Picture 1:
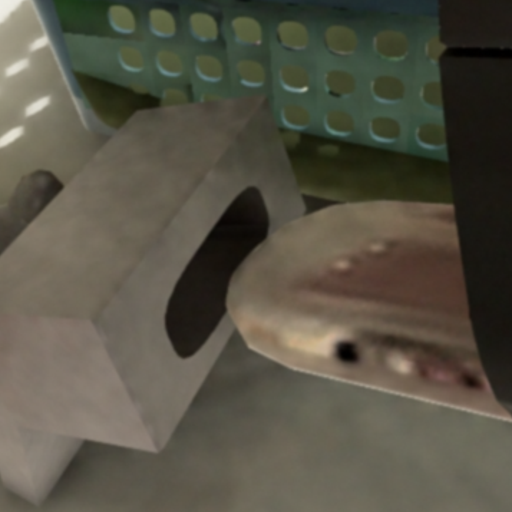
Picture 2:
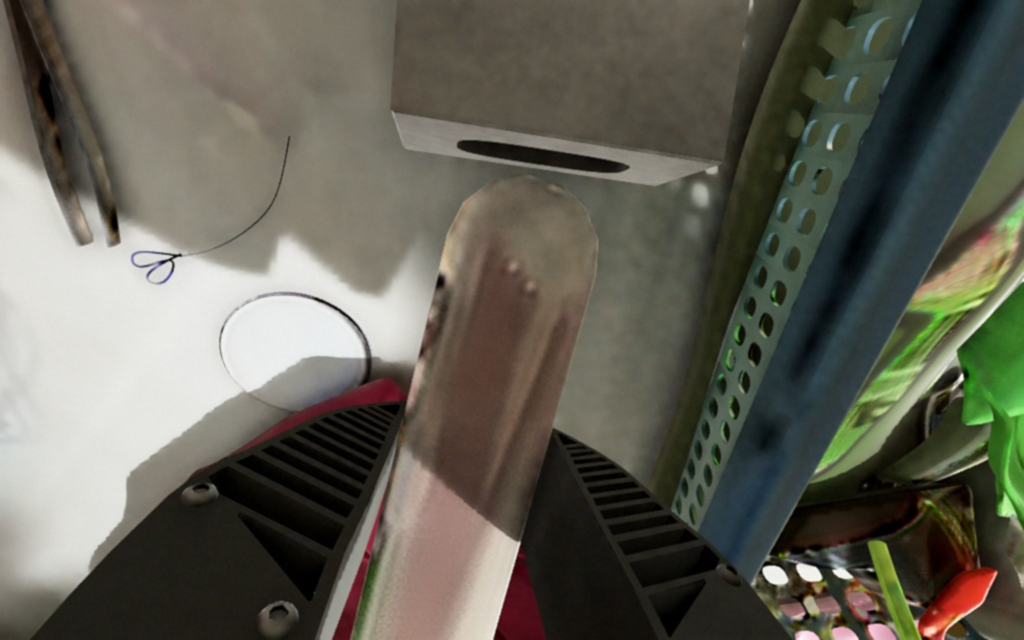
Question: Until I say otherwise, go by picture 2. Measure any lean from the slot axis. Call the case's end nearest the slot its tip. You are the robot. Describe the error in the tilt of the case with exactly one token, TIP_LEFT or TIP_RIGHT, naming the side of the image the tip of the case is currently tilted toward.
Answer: TIP_RIGHT
